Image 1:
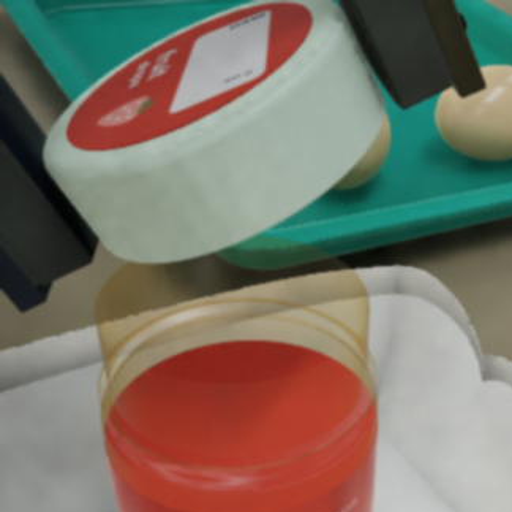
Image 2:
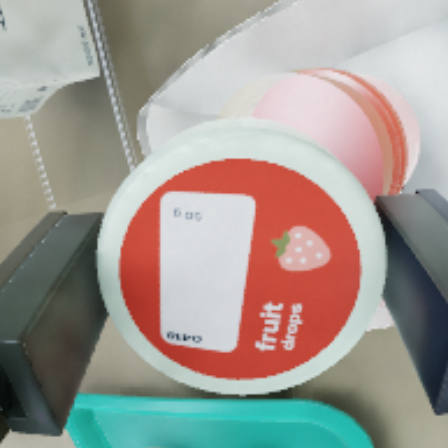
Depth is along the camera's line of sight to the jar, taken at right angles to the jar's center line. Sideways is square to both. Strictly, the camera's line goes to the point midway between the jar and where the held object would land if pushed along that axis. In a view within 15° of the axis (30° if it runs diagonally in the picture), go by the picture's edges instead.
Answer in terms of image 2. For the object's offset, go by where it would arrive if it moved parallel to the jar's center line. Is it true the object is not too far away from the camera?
No
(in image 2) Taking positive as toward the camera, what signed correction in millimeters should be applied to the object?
+9.9 mm
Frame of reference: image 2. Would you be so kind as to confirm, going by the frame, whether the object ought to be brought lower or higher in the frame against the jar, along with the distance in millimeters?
Higher, 9.5 mm
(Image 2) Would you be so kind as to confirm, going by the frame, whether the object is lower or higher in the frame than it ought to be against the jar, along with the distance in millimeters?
Lower, 9.5 mm
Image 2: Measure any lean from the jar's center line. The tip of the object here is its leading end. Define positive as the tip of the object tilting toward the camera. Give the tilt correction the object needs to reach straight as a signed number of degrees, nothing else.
21.5
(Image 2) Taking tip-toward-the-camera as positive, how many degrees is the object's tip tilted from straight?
-21.5 degrees
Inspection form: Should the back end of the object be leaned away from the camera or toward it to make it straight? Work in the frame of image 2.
The back end should be leaned 21.5° away from the camera.
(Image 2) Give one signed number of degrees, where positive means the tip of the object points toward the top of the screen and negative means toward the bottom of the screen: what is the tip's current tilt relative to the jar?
15.3
